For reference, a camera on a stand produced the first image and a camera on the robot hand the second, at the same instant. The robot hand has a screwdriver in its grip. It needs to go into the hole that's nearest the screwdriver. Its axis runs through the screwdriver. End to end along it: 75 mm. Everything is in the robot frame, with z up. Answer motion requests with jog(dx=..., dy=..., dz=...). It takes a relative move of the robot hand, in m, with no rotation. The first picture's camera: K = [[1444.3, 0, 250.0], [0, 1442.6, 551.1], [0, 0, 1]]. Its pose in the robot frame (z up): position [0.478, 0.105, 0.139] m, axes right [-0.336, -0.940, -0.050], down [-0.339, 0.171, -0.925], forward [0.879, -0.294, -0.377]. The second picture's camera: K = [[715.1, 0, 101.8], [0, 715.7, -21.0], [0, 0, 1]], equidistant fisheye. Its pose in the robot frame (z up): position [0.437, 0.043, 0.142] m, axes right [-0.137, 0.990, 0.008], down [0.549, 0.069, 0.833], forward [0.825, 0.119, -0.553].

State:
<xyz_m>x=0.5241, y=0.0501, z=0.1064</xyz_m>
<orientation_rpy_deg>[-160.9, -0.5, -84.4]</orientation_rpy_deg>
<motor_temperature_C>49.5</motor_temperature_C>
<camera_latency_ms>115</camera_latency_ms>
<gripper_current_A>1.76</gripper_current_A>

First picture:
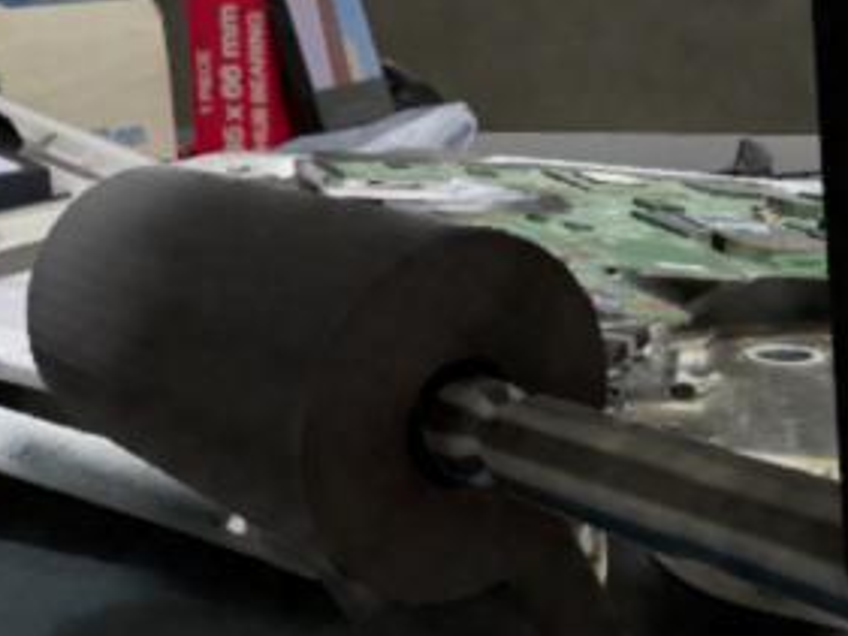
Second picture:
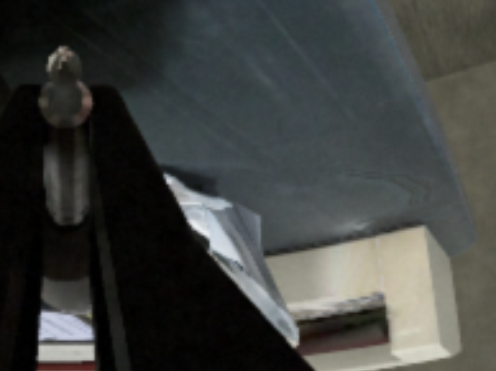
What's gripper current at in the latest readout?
1.76 A

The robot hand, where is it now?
x=0.5241, y=0.0501, z=0.1064

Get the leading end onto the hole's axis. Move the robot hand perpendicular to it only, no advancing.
jog(dx=0.0001, dy=-0.0007, dz=-0.0003)

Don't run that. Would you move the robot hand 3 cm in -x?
jog(dx=-0.0300, dy=0.0000, dz=0.0000)
